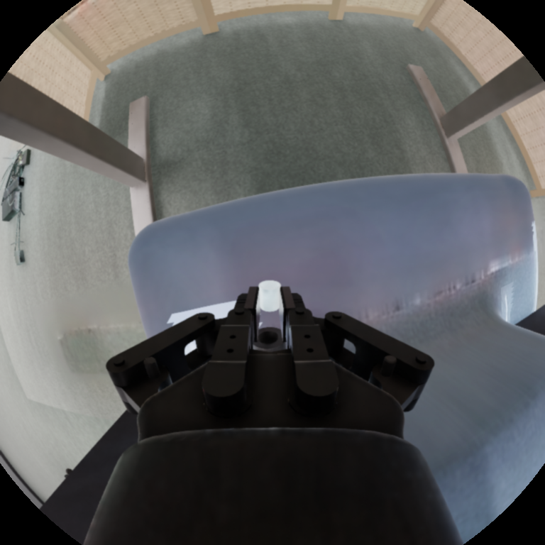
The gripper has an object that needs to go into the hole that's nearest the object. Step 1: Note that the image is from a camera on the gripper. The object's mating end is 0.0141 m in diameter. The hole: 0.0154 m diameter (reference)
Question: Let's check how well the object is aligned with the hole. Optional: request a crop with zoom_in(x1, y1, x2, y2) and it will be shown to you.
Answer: zoom_in(230, 270, 330, 370)
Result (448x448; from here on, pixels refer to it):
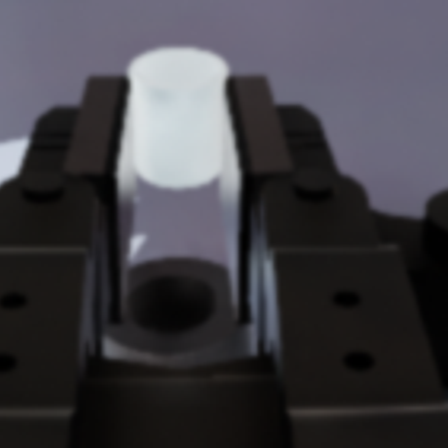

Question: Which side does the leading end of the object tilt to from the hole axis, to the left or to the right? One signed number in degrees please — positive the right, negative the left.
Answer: -4

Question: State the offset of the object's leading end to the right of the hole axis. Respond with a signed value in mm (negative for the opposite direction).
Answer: 3.1

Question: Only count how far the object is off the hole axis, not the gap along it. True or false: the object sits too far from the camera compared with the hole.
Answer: True

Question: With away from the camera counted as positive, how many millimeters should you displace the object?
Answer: -3.4 mm

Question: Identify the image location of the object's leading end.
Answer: [179, 168]

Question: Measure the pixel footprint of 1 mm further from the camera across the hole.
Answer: 3.7

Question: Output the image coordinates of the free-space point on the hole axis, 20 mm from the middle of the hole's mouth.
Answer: [162, 203]

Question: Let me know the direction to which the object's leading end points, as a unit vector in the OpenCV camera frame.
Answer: [0.00, 0.93, 0.37]

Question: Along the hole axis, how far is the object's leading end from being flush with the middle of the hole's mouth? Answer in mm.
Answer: 24.2 mm

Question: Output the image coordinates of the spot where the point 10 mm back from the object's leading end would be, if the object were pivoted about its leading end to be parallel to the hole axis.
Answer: [174, 112]

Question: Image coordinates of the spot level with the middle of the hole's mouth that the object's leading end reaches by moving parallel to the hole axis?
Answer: [189, 289]
